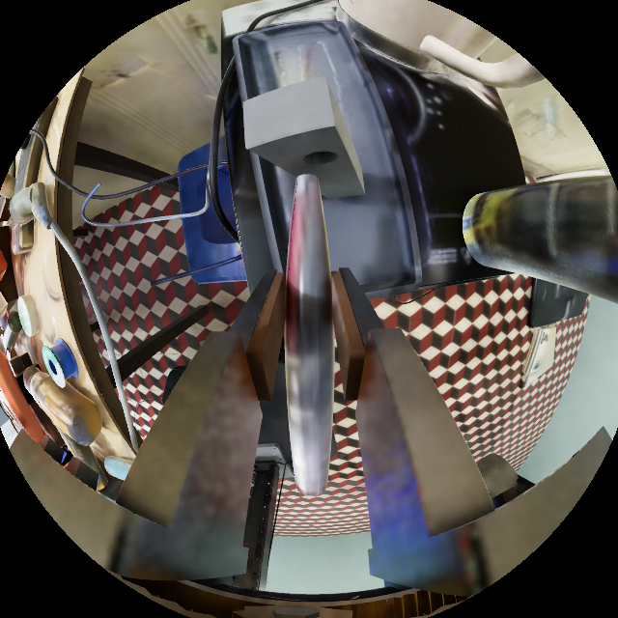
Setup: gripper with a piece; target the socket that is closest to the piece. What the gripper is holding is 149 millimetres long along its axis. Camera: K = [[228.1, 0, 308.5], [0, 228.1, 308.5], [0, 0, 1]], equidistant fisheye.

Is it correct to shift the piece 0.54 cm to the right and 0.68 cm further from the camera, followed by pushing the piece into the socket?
Not yet. That move goes the wrong way. Swing the piece's rear end 5° to the right and 5° further from the camera, pivoting on its leading end. Shift the piece 0.54 cm to the right and 0.68 cm nearer to the camera. Then push it straight in.
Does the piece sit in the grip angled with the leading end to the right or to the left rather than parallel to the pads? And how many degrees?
Right, 1°
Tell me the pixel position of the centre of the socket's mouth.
x=320, y=158
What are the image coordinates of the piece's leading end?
x=307, y=178
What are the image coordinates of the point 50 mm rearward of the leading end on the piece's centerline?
x=309, y=313
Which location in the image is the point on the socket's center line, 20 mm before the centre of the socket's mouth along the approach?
x=327, y=213
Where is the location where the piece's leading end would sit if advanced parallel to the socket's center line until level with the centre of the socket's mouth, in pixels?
x=305, y=166
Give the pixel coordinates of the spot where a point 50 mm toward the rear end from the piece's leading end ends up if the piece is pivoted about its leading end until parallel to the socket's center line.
x=321, y=309
